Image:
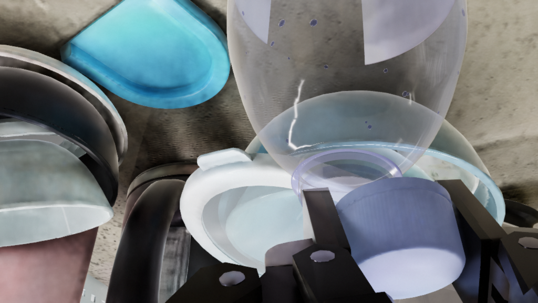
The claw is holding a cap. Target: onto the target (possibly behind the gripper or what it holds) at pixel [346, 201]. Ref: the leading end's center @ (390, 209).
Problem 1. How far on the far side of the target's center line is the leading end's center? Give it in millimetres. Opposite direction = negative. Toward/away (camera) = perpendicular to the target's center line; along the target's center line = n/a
-5
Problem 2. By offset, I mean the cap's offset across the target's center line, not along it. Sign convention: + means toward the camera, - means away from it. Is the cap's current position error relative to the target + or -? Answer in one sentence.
The error is +.
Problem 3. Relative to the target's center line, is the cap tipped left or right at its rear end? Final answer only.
Right
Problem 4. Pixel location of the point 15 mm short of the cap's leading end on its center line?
(401, 262)
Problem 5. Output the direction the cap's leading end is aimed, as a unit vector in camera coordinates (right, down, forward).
[-0.06, -0.80, 0.60]
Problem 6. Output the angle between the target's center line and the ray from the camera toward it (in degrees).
59°
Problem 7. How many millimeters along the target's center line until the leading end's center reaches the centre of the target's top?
6 mm
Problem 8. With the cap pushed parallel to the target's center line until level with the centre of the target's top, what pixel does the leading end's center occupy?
(389, 190)
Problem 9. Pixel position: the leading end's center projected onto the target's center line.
(346, 220)
